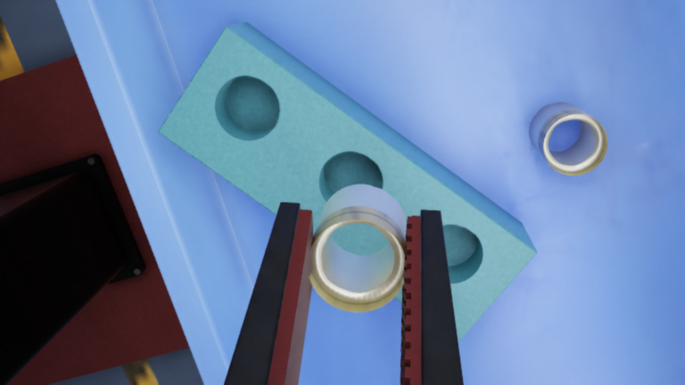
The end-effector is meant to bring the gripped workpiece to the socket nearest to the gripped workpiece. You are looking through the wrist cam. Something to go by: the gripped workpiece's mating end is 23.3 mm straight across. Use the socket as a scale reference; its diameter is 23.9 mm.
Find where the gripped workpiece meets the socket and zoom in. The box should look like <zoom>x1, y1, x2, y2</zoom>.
<zoom>230, 70, 460, 300</zoom>
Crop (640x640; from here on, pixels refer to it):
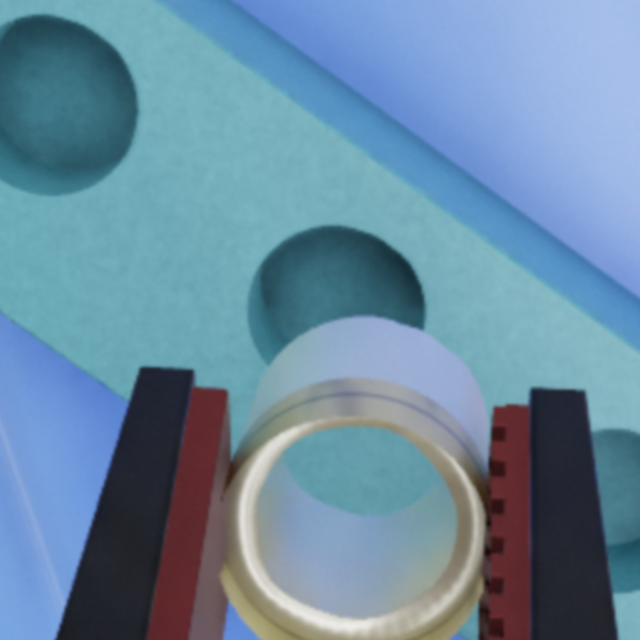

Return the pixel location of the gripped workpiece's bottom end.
[368, 429]

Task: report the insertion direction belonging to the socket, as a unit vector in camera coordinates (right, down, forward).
[0.08, -0.27, 0.96]

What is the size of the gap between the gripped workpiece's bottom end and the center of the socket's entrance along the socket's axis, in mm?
71 mm

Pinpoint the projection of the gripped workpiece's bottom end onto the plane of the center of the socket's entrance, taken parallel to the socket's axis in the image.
[394, 261]

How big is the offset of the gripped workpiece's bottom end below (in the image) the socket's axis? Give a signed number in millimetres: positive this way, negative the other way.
-7

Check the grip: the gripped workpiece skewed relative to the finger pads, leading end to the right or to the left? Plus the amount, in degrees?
0 degrees

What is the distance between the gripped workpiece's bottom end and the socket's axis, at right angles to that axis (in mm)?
11 mm

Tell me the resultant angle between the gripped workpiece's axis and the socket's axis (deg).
1 degree
